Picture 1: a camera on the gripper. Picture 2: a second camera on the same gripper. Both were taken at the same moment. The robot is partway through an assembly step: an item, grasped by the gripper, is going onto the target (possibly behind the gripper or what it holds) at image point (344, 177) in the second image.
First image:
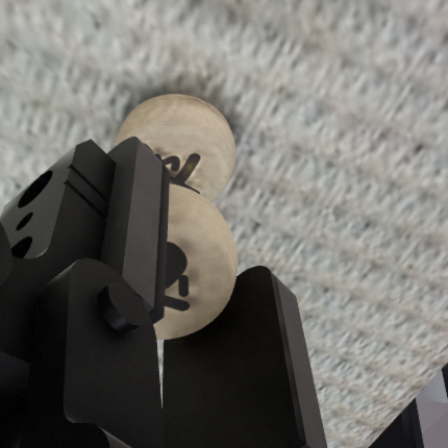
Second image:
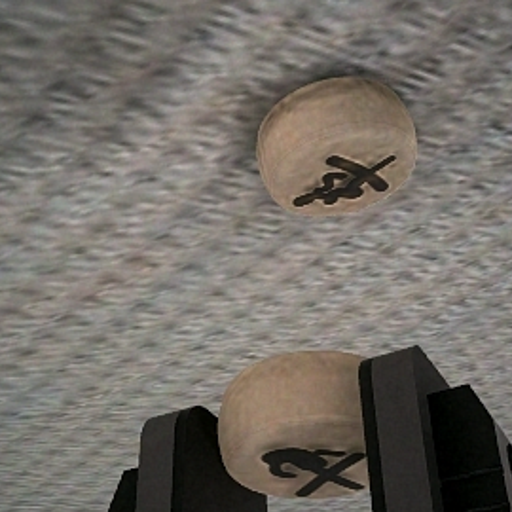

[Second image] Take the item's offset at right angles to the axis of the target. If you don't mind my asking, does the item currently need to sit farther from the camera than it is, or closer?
farther
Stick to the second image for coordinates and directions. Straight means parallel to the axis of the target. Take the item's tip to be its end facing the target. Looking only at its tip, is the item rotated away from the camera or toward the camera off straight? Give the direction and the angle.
Away from the camera, 8°
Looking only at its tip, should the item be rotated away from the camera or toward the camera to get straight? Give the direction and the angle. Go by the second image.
Toward the camera, 8°
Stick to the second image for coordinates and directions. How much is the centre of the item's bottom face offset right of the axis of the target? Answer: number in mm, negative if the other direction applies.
-12
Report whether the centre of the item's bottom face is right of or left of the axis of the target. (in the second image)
left
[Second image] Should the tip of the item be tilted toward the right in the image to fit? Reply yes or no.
no
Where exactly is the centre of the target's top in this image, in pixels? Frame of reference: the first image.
x=173, y=169
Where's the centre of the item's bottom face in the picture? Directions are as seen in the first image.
x=157, y=243
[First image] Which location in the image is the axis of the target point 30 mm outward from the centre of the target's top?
x=161, y=276
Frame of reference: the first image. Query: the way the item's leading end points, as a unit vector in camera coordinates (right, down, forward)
[0.03, -0.54, 0.84]
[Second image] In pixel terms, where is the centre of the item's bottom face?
x=312, y=391
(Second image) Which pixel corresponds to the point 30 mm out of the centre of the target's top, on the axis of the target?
x=392, y=350
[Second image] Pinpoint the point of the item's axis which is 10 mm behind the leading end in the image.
x=316, y=460
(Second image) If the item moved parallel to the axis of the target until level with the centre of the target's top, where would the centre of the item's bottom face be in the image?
x=262, y=177
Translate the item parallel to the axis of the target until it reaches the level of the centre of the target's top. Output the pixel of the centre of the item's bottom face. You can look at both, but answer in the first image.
x=172, y=116
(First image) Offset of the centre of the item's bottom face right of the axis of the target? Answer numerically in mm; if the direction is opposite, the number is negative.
-1
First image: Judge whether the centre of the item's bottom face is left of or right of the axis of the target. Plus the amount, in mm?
left, 1 mm
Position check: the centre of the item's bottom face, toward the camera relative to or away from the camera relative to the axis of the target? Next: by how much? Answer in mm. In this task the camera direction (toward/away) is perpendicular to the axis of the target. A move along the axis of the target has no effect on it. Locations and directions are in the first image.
toward, 13 mm
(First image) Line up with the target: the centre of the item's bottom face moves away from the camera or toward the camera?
away
